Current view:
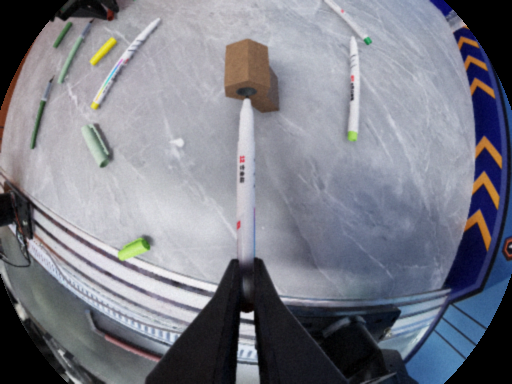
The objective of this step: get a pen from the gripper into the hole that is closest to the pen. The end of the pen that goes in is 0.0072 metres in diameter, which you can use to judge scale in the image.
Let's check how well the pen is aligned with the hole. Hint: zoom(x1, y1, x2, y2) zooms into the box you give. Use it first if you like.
zoom(210, 60, 310, 160)
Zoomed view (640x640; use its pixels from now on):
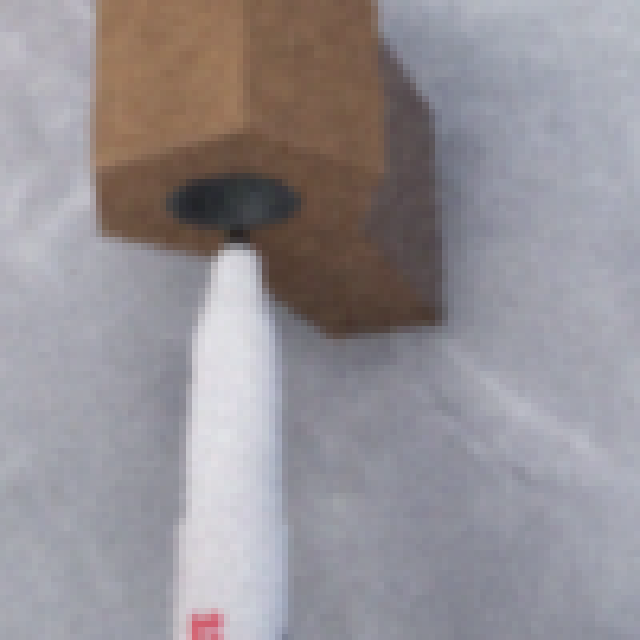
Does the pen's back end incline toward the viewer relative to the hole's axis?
yes
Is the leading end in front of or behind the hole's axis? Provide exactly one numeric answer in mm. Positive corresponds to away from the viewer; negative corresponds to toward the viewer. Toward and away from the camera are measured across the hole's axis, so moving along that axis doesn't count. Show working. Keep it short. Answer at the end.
Leading end at (237, 227), hole at (234, 203)
Gap along the axis ≈ 1.4 mm
Pushed straight in, it lands at (237, 214)
Its miss has a component of 11.3 px away from the viewer
Scale that way ≈ 4.09 px/mm
Offset = 11.3 / 4.09 = 2.8 mm
So: 2.8
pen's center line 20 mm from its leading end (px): (234, 397)
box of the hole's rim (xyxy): [177, 179, 291, 226]
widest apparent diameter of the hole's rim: 114 px
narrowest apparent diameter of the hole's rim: 47 px
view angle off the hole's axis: 64 degrees
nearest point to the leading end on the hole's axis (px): (234, 216)
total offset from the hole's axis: 2.8 mm
